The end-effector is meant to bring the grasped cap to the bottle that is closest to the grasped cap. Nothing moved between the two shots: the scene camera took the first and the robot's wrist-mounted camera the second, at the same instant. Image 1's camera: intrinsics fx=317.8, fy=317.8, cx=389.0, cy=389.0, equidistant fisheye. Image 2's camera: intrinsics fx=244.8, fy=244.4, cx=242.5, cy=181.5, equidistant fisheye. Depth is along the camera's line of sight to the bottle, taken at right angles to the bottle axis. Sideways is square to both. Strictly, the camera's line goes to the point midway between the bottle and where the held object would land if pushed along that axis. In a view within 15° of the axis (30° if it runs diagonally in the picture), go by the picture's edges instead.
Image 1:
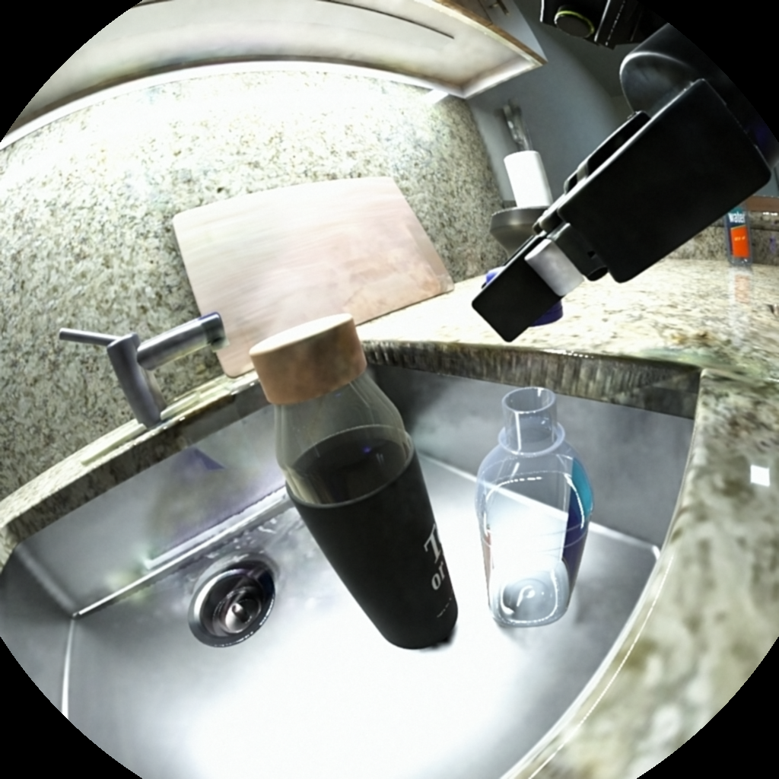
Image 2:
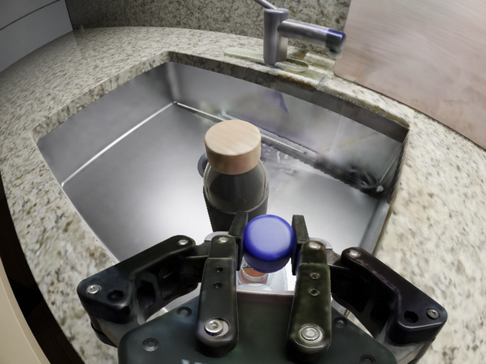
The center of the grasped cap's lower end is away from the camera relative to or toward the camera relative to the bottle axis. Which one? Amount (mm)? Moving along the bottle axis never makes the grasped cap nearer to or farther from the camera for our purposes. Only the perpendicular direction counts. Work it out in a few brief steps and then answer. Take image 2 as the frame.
Image 2: lower end at (267, 250), bottle at (256, 263)
Image 1: lower end at (528, 317), bottle at (529, 399)
Let g be the gap along the axis, d the offset away from image 2's camera, and s the offset to the right in image 2
s ≈ 6.5 mm
In image 2 it looks 9.2 mm out along the axis: 0.36 g + 0.93 d - 0.04 s = 9.2
In image 1 it looks 34.2 mm out along the axis: 0.89 g + 0.03 d + 0.46 s = 34.2
Solving: g = 35.2 mm, d = -3.4 mm
Answer: Toward, 3.4 mm
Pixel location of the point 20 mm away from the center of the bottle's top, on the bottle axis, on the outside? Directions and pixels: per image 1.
(524, 357)
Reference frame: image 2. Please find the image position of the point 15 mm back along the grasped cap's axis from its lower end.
(268, 240)
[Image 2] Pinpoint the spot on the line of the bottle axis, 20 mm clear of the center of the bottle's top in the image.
(256, 253)
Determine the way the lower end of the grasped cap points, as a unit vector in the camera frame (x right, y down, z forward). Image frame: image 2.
[0.05, 0.63, 0.77]
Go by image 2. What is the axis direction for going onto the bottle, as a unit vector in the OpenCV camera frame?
[0.02, 0.65, 0.76]
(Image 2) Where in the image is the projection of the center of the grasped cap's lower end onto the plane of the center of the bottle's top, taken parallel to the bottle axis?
(264, 269)
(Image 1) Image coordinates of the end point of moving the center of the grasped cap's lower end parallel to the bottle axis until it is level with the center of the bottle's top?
(536, 392)
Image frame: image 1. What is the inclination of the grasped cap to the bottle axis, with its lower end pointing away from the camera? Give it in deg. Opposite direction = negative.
1
